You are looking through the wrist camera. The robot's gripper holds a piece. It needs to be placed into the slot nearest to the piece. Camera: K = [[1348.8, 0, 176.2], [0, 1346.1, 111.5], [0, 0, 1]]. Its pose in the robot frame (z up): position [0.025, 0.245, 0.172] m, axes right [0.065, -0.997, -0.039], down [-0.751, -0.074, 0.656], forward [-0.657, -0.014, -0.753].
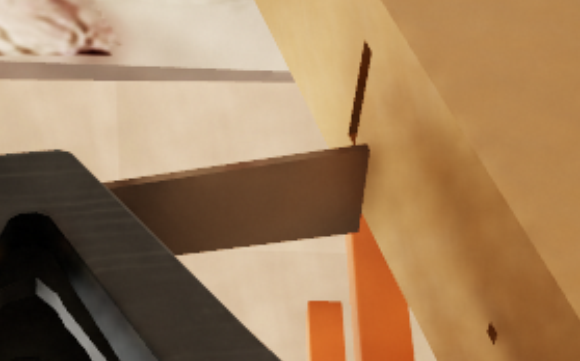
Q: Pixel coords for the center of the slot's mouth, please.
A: (359, 94)
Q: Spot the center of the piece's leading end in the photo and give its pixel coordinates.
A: (363, 188)
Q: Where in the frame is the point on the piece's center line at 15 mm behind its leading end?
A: (227, 209)
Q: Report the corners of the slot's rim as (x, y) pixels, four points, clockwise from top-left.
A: (364, 39), (372, 51), (354, 147), (347, 134)
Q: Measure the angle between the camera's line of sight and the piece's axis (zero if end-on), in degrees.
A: 72
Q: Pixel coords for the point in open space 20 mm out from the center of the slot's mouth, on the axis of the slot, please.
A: (175, 119)
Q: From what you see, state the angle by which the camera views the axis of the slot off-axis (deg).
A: 69
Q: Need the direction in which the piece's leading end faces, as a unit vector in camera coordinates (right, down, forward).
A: [0.97, -0.13, 0.19]
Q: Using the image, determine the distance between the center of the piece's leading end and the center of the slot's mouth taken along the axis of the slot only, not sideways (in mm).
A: 0.2
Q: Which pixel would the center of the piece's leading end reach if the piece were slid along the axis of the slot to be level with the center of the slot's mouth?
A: (364, 188)
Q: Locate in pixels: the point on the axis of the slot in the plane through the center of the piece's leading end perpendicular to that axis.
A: (358, 95)
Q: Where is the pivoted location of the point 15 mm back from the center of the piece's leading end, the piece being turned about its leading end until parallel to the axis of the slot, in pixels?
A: (228, 209)
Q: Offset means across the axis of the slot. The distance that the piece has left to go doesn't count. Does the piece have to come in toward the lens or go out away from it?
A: in
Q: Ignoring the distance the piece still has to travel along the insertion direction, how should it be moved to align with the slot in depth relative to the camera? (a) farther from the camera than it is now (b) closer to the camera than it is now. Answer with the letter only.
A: b
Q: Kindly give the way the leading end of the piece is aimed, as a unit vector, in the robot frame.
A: [0.03, -0.96, -0.27]
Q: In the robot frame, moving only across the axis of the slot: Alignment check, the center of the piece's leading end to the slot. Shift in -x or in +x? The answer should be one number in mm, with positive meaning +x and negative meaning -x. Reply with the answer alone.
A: 8.9
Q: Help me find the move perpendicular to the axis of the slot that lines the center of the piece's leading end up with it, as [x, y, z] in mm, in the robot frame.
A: [8.9, 1.6, -4.8]
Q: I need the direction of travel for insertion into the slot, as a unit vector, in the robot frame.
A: [0.02, -0.96, -0.29]
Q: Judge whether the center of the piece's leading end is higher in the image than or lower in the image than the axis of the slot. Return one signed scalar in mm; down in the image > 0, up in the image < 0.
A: 9.9
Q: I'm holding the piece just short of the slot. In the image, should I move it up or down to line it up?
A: up
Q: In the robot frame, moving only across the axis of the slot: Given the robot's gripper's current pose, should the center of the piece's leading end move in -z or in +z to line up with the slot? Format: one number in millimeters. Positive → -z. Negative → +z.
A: 4.8
